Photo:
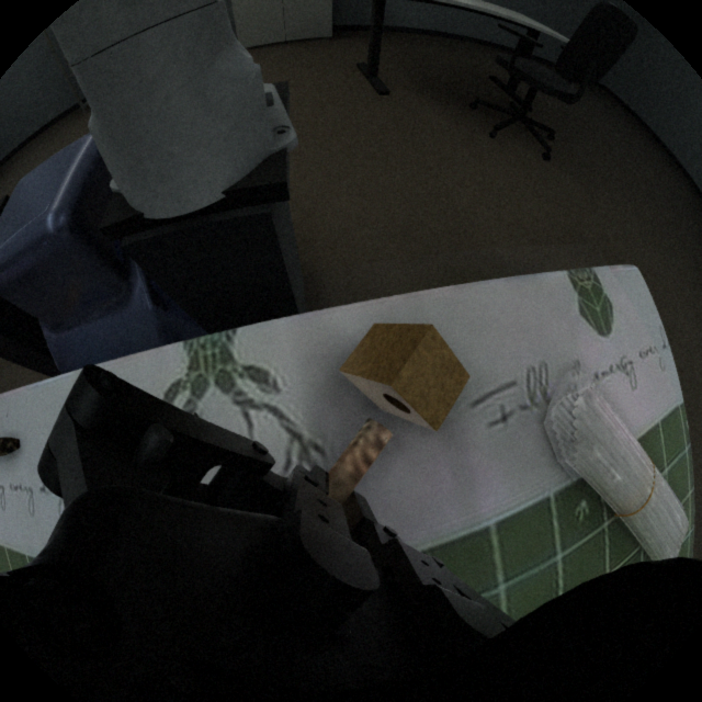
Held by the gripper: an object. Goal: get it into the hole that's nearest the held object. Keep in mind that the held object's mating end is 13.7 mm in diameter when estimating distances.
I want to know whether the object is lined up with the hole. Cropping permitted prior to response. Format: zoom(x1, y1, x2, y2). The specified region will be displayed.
zoom(280, 360, 430, 510)
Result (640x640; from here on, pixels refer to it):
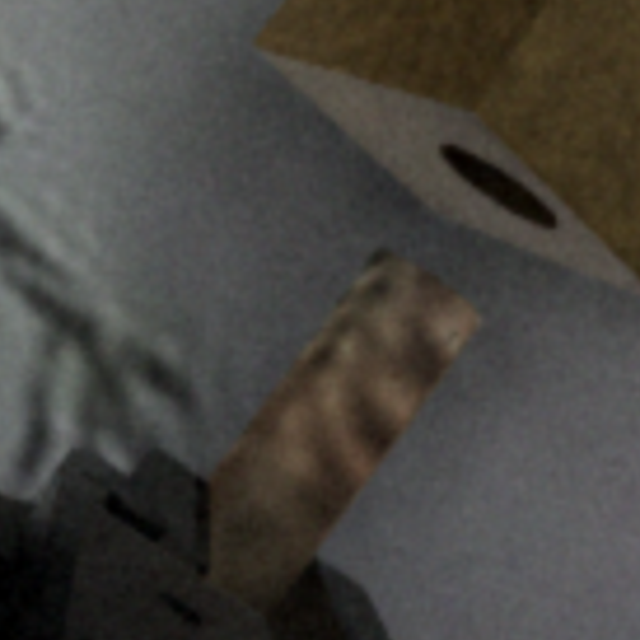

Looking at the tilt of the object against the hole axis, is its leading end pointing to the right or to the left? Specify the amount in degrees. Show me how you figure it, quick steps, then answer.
Leading end at [430, 282]
30 mm back along its center line: [262, 512]
If it were straight, that would be at [262, 512]
The difference has a component of 0.4 px to the right
At about 9.63 px/mm, that's 0.4 / 9.63 = 0.0 mm
Its rear end leans asin(0.0 / 30) = 0° that way
Final answer: 0 deg
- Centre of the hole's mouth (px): [498, 187]
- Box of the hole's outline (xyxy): [439, 144, 558, 228]
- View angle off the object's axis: 83 deg
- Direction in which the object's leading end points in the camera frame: [0.59, -0.77, 0.27]
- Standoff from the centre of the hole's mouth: 12.0 mm
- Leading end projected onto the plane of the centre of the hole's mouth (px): [494, 190]
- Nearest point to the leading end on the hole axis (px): [433, 280]
